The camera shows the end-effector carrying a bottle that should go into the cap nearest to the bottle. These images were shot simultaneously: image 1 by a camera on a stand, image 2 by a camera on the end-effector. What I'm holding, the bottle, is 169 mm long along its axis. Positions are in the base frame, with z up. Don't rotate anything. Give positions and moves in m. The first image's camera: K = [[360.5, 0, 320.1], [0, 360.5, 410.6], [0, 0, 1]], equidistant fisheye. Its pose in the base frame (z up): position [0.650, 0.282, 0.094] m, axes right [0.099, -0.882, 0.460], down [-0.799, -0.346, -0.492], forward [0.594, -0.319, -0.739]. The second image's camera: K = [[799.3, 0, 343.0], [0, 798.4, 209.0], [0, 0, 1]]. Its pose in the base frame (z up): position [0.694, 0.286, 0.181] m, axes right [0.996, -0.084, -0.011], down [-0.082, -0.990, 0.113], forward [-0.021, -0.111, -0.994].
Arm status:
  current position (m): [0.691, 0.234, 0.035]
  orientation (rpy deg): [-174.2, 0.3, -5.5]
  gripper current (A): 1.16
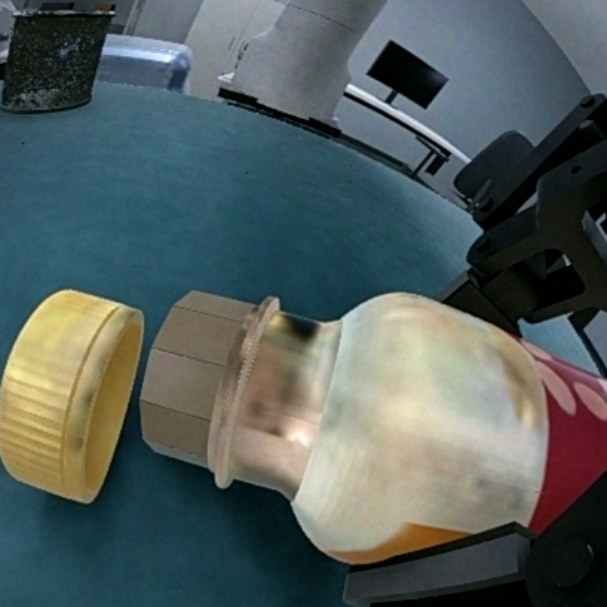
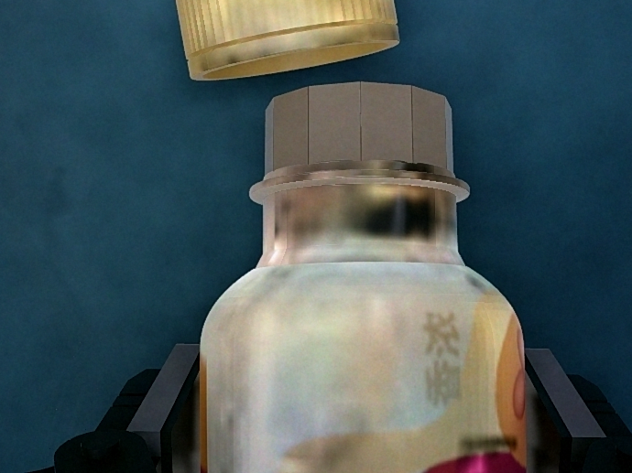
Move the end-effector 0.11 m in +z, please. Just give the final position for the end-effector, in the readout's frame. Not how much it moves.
[0.691, 0.234, 0.145]
